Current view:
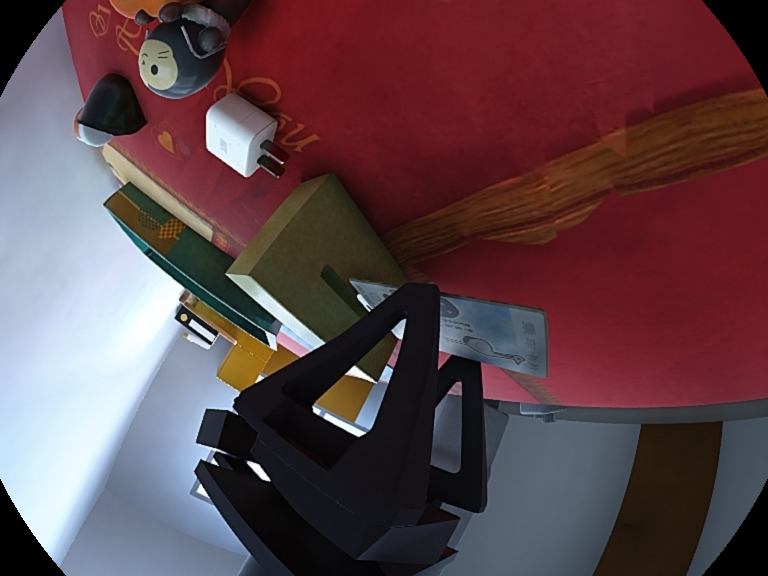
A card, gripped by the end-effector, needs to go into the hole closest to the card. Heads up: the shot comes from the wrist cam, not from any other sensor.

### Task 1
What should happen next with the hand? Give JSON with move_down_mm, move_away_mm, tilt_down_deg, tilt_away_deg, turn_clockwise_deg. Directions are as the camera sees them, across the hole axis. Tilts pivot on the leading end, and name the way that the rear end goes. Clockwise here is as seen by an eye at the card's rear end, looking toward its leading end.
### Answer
{"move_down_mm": -0.6, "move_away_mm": -6.5, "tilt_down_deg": -4, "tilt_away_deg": 1, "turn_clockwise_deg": -1}
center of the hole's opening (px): (357, 306)
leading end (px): (367, 308)
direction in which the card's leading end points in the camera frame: [-0.74, -0.13, 0.66]
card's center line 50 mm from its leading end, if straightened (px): (449, 320)
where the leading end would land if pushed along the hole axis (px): (365, 308)
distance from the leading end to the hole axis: 6.5 mm
